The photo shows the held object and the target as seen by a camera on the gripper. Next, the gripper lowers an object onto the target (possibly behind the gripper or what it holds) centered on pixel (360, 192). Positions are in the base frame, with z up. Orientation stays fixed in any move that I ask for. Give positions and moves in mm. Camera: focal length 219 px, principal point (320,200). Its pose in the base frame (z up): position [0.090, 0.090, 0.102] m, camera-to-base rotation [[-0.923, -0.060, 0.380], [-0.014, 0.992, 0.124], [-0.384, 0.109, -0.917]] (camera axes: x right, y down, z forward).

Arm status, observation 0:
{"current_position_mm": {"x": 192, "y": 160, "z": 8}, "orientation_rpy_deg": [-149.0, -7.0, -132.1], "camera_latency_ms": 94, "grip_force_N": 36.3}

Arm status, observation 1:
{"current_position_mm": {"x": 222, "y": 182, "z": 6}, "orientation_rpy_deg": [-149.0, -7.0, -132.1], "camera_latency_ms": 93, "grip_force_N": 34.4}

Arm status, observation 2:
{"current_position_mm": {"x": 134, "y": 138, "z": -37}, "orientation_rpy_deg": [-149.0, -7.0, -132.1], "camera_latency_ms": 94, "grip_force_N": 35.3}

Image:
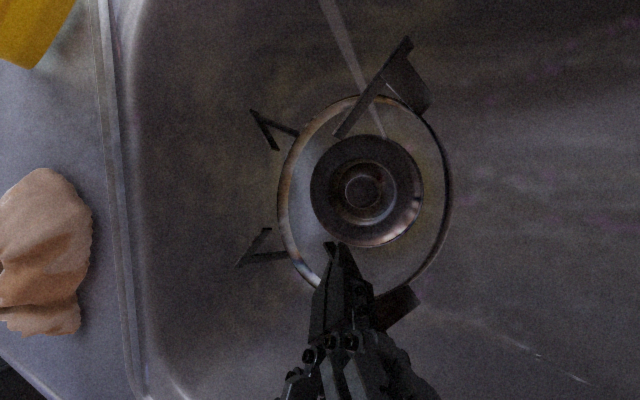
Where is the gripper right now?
{"x": 134, "y": 138, "z": -37}
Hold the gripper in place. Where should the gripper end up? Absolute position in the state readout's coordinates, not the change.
{"x": 134, "y": 138, "z": -37}
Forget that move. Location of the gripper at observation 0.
{"x": 192, "y": 160, "z": 8}
